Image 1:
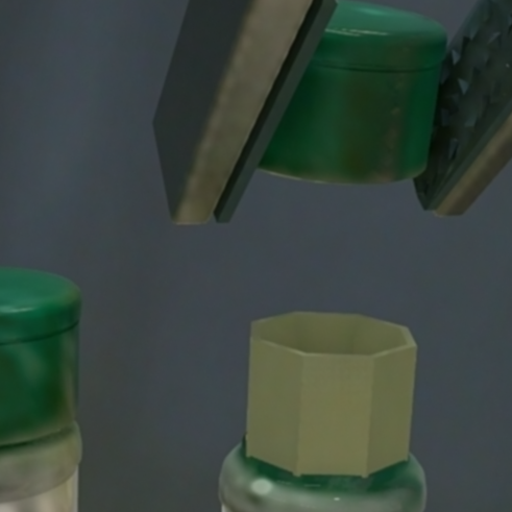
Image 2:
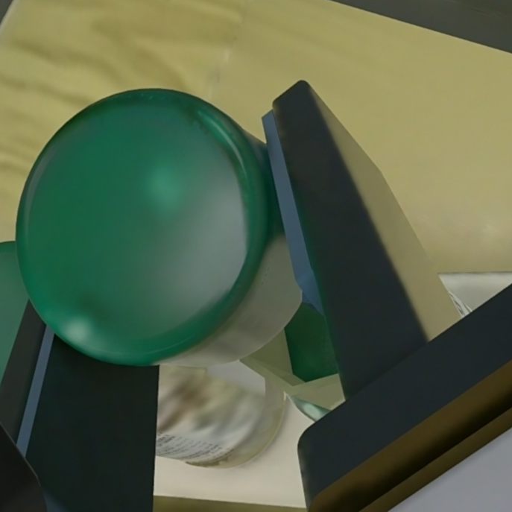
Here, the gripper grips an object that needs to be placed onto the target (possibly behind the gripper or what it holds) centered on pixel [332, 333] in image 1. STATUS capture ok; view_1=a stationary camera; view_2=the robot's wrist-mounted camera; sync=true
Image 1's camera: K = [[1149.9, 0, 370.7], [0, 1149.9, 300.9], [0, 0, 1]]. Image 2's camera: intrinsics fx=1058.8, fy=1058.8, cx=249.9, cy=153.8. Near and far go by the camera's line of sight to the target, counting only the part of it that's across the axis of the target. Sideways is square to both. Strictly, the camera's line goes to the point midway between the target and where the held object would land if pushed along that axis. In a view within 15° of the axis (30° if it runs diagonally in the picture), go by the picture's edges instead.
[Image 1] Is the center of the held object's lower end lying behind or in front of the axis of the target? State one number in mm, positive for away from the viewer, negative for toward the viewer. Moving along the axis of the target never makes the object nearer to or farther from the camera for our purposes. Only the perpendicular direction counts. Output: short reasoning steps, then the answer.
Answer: Image 1: leading end at (321, 154), target at (332, 333)
Image 2: leading end at (203, 245), target at (306, 307)
Let g be the gap along the axis, d the offset away from image 1's camera, and s the offset to the right in image 1
s ≈ -3.4 mm
In image 1 it looks 29.1 mm out along the axis: 0.96 g + 0.27 d = 29.1
In image 2 it looks -0.7 mm across the axis (down is positive): -0.79 d - 0.62 s = -0.7
Solving: g = 29.3 mm, d = 3.6 mm
Answer: 3.6
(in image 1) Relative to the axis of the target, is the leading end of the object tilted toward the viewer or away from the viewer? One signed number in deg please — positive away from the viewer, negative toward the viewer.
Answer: 8
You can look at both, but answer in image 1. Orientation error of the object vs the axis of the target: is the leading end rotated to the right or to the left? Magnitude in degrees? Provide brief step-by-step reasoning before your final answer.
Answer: Leading end at (321, 154)
20 mm back along its center line: (336, 31)
If it were straight, that would be at (328, 29)
The difference has a component of 7.9 px to the right
At about 6.31 px/mm, that's 7.9 / 6.31 = 1.3 mm
Its tail end leans asin(1.3 / 20) = 4° that way, so its leading end points to the left
Answer: Left, 4°
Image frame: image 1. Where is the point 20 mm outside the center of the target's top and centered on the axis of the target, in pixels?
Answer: (339, 214)
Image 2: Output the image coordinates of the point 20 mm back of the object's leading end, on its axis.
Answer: (141, 224)
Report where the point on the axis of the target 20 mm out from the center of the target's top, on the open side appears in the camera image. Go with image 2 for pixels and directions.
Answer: (254, 279)
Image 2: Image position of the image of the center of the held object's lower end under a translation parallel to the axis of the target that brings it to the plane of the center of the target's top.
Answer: (285, 290)
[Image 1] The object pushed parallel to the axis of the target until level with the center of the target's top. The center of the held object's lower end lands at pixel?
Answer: (312, 326)
